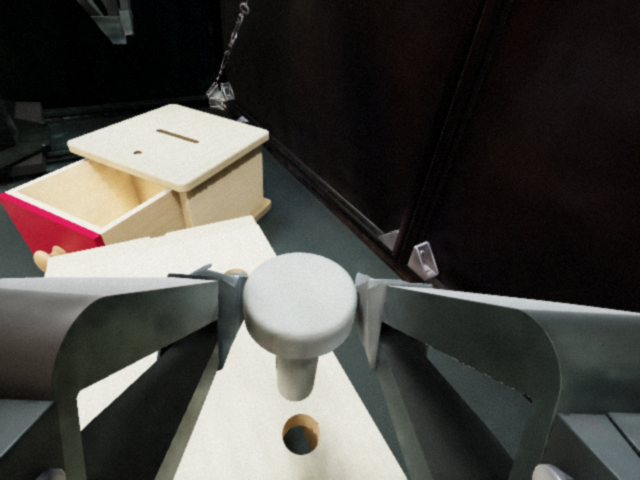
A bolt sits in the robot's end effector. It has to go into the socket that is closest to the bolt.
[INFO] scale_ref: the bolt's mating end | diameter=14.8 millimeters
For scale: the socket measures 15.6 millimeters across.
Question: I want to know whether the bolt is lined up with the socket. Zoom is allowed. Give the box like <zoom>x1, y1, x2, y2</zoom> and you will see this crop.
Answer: <zoom>180, 250, 410, 480</zoom>
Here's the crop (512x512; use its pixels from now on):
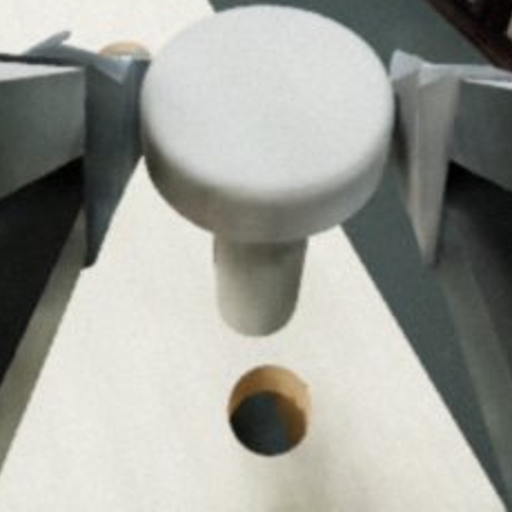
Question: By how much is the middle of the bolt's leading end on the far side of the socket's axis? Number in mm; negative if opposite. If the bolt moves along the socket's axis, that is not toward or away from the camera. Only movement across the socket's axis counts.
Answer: 10
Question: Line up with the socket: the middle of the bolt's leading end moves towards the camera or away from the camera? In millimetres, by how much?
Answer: 10 mm towards
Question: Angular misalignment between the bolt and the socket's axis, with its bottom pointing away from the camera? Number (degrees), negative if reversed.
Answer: -1
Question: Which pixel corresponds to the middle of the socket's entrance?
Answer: (270, 408)
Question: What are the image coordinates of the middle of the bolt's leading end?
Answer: (257, 297)
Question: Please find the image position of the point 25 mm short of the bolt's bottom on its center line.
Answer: (261, 216)
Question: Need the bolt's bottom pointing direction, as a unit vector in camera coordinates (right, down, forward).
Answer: [-0.08, 0.77, 0.63]
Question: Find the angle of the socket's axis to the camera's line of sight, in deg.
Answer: 20
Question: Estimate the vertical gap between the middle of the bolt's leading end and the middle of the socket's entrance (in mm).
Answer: 21
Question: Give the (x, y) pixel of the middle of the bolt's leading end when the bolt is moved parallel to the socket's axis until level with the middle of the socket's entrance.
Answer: (252, 350)
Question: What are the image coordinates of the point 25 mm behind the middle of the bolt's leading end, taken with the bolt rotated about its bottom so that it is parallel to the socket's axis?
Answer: (264, 219)
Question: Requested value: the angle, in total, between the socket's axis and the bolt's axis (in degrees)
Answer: 1
